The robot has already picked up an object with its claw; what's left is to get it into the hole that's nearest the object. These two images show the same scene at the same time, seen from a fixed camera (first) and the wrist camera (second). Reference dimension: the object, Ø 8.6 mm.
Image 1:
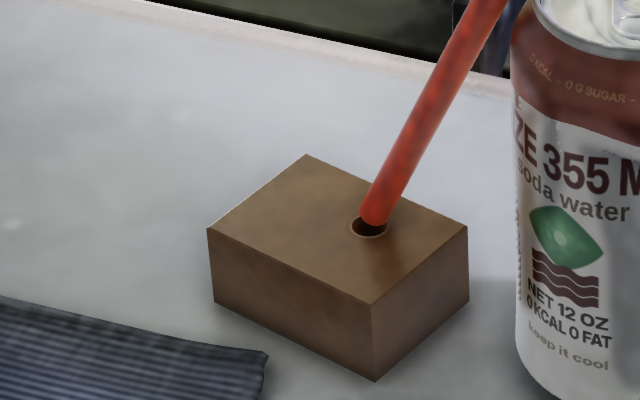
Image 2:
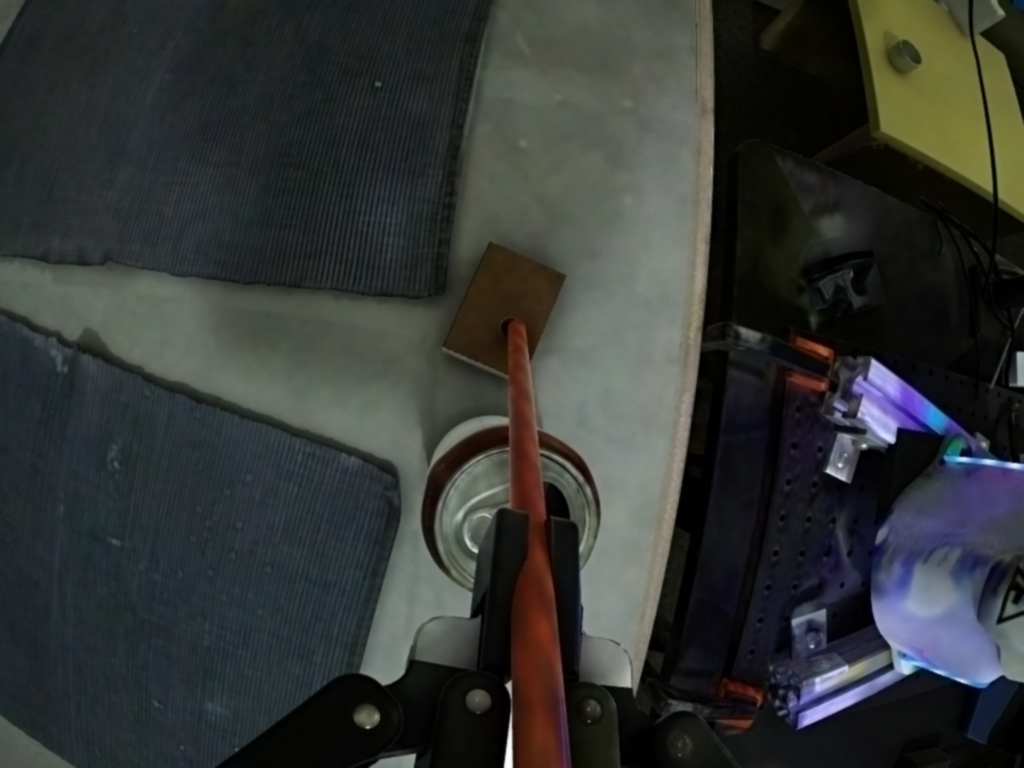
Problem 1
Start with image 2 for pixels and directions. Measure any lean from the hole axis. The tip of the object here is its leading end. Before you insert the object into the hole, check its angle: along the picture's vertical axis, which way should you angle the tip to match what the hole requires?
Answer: Down

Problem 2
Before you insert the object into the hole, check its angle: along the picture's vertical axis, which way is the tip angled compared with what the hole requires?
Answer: Up

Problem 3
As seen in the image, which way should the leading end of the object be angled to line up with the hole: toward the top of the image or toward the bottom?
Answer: bottom

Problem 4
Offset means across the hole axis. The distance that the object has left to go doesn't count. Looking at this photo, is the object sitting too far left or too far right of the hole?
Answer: It's sitting too far right.

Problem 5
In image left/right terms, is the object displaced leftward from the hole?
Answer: No

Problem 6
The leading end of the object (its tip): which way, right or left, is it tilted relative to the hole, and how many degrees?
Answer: Right, 6°

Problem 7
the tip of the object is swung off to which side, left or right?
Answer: right
